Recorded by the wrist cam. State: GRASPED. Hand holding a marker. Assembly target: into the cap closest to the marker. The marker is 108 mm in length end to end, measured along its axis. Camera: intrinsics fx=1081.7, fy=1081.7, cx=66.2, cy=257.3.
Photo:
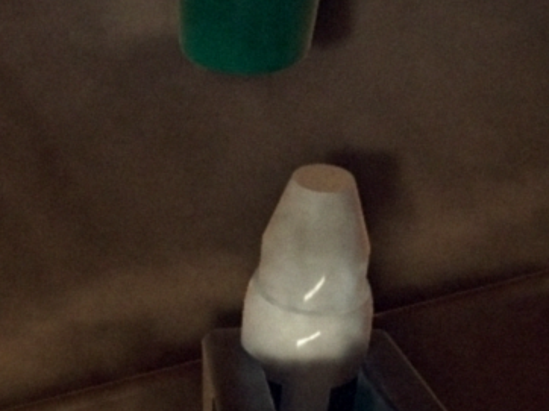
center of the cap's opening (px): (243, 46)
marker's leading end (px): (323, 178)
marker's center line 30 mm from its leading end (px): (301, 359)
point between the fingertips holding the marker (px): (289, 388)
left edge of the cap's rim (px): (185, 43)
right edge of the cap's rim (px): (303, 50)
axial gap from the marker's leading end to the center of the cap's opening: 17 mm
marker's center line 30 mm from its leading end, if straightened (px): (300, 353)
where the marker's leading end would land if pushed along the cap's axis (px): (338, 58)
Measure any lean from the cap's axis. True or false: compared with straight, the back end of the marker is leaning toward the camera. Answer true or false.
true
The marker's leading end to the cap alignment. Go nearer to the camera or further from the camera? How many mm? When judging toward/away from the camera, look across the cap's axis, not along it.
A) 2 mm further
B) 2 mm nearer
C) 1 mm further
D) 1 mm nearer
A
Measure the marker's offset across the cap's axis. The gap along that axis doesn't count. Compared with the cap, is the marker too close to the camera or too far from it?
Too close
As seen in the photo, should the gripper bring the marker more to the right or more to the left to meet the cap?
It should bring it more to the left.
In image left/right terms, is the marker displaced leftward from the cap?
No
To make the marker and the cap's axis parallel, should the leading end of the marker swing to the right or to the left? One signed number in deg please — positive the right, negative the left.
0
